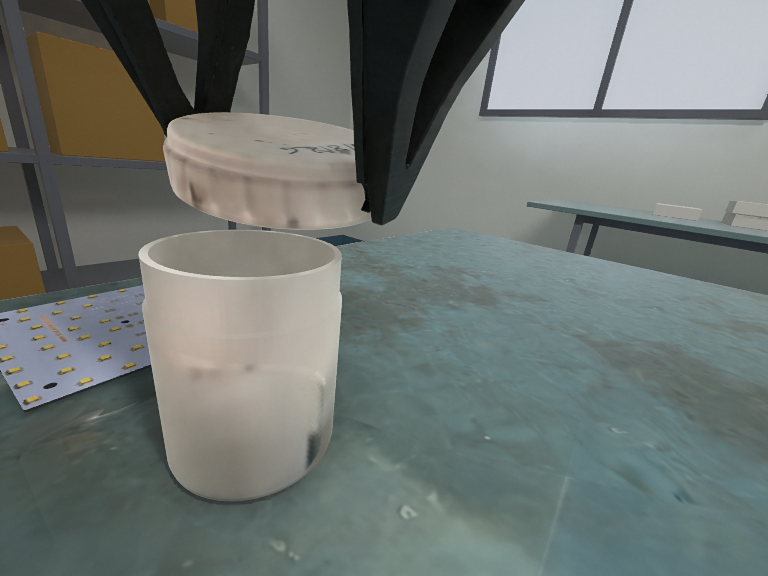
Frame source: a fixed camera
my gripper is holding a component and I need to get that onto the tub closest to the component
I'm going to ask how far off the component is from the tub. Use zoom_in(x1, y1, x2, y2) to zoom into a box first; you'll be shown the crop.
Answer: zoom_in(30, 70, 450, 490)
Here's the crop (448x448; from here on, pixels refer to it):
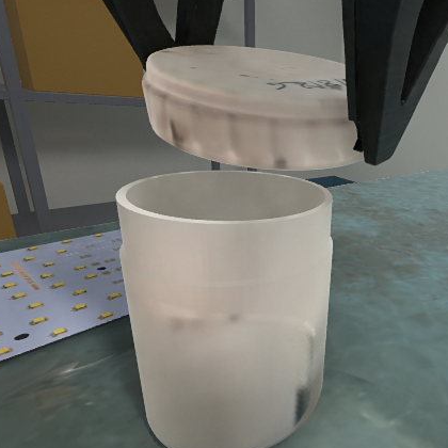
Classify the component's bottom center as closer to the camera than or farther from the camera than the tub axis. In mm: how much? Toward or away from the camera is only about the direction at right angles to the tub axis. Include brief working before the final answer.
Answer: Bottom at [276, 125], tub at [234, 190]
Gap along the axis ≈ 17.2 mm
Pushed straight on, it lands at [276, 184]
Its miss has a component of 8.0 px farther from the camera
Scale that way ≈ 0.87 px/mm
Offset = 8.0 / 0.87 = 9.2 mm
Answer: Farther, 9.2 mm
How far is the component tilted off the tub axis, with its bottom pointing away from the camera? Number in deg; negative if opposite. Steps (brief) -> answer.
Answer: If it were straight, the component would be seen about 85° from end-on
It's seen about 72° from end-on
Its upper end leans 85 - 72 = 13° closer to the camera, so its bottom points farther from the camera
Answer: 13
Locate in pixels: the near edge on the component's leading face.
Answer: [284, 172]
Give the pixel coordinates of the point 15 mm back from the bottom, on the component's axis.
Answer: [277, 70]
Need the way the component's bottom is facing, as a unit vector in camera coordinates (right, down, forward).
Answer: [-0.16, 0.83, 0.54]
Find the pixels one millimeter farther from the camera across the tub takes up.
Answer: 1.0
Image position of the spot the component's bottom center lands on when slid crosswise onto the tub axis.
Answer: [232, 125]
